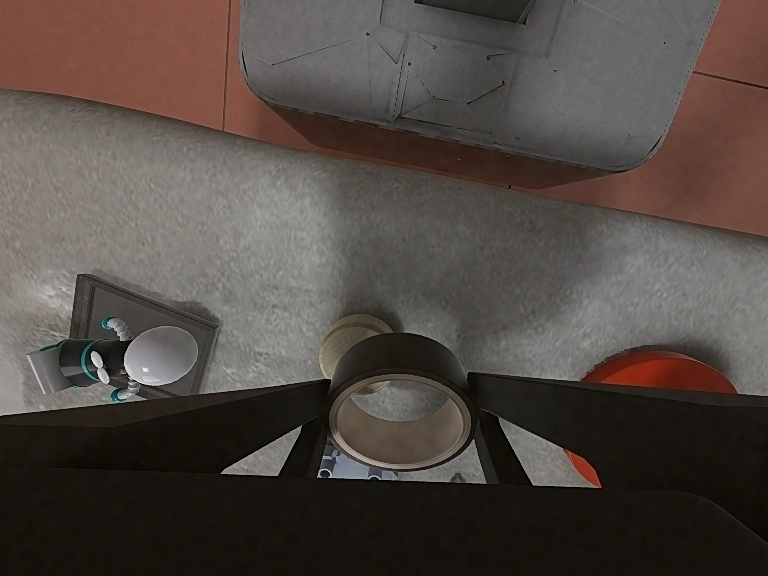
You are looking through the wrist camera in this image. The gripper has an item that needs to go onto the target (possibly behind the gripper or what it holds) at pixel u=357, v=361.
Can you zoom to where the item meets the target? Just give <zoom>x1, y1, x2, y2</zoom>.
<zoom>210, 250, 510, 550</zoom>
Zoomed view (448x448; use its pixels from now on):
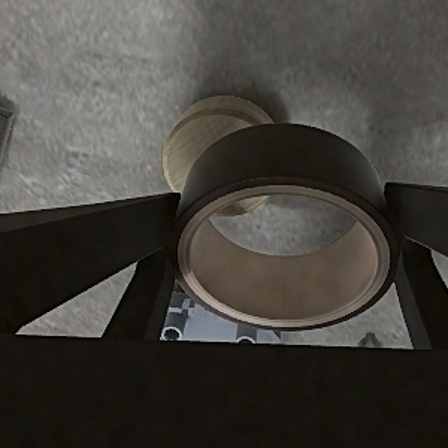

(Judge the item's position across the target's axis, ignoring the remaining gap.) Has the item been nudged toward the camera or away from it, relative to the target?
Away from it

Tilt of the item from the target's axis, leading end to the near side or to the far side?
near side

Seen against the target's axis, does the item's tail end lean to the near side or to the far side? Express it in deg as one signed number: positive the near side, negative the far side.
-13

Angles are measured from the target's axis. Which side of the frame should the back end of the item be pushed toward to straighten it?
Left

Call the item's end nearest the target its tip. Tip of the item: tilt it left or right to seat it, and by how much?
Right by 2°

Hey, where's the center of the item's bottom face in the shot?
[282, 202]

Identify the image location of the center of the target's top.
[220, 166]

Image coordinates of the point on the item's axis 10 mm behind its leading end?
[282, 236]

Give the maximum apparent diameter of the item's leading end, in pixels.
197

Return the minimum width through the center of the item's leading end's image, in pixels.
145

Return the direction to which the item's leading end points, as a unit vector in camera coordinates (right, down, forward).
[0.05, -0.45, 0.89]

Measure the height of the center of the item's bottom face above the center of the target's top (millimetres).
8

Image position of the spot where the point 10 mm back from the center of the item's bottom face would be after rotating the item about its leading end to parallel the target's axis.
[282, 228]

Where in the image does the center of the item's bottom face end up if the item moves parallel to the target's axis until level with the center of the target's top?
[281, 183]

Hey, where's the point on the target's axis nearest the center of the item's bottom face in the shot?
[216, 183]
